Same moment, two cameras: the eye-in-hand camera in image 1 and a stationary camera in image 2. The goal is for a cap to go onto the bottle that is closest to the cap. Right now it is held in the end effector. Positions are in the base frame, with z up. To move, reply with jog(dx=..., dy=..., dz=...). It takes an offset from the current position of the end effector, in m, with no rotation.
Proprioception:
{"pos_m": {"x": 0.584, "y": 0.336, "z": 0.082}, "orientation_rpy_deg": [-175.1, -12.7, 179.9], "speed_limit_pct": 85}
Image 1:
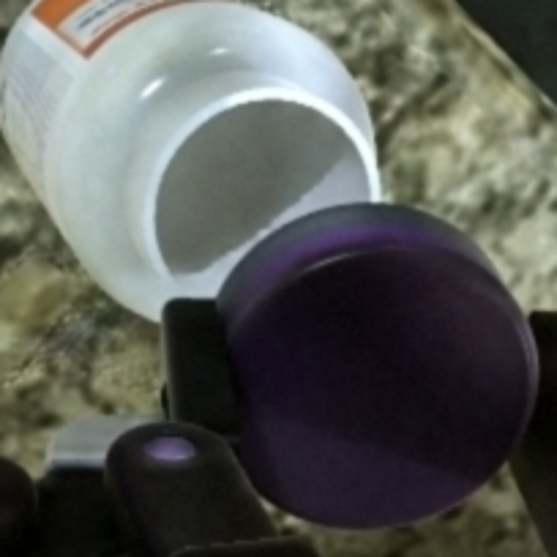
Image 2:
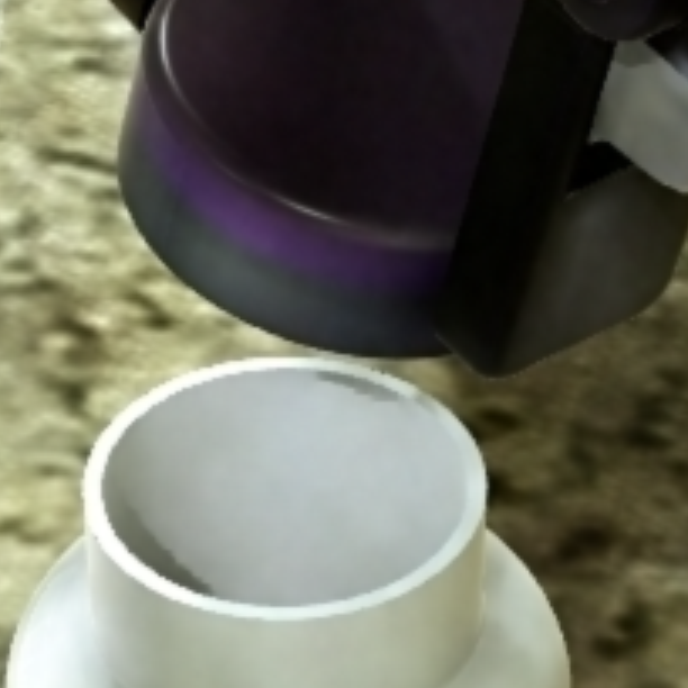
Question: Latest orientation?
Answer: [-175.1, -12.7, 179.9]
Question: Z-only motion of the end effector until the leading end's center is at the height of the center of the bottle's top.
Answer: jog(dx=0.000, dy=0.000, dz=-0.020)
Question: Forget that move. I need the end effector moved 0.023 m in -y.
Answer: jog(dx=0.000, dy=-0.023, dz=0.000)
